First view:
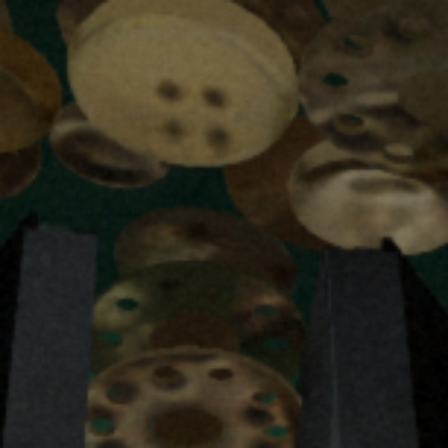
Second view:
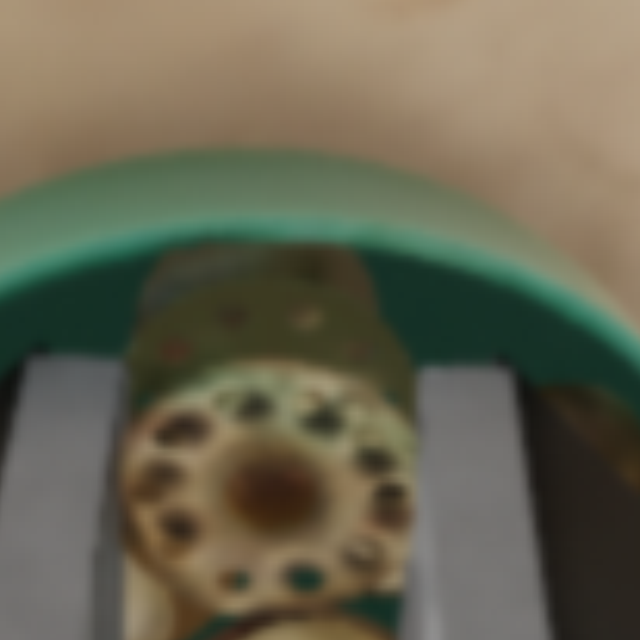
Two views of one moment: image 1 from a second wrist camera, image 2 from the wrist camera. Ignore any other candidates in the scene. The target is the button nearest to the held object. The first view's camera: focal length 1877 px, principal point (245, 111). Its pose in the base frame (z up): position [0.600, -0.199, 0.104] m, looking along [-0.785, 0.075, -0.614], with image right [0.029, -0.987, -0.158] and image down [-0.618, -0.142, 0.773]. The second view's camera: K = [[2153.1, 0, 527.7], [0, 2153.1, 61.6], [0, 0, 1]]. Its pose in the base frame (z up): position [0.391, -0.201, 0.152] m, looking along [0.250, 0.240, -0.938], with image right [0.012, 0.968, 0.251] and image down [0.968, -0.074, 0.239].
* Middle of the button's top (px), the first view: (203, 277)
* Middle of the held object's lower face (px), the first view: (194, 337)
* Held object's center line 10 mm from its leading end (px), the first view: (193, 419)
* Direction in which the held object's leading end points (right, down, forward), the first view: [-0.02, -0.64, 0.77]
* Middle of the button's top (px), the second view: (259, 333)
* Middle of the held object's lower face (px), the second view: (268, 400)
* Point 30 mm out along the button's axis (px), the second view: (327, 514)
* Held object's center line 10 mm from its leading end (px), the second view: (264, 490)
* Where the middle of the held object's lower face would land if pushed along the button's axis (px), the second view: (253, 358)
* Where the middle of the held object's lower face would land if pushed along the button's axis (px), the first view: (208, 267)
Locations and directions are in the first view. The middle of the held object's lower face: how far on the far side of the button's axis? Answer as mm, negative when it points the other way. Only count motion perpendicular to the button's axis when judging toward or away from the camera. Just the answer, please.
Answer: -1.9
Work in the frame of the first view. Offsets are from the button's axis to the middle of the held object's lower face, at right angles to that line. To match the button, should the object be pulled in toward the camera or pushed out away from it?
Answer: Pushed out
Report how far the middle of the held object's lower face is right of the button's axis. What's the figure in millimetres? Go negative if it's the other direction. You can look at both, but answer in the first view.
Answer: 0.3
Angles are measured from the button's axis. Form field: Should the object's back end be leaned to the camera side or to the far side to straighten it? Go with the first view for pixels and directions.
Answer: The back end should be leaned 13° to the far side.
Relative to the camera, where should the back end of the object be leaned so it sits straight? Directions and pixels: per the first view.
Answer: Away from the camera
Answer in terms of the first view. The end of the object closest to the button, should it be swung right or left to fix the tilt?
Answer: It should be swung right.
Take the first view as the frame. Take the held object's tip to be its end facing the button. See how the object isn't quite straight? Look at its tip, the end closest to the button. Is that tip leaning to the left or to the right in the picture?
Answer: Left
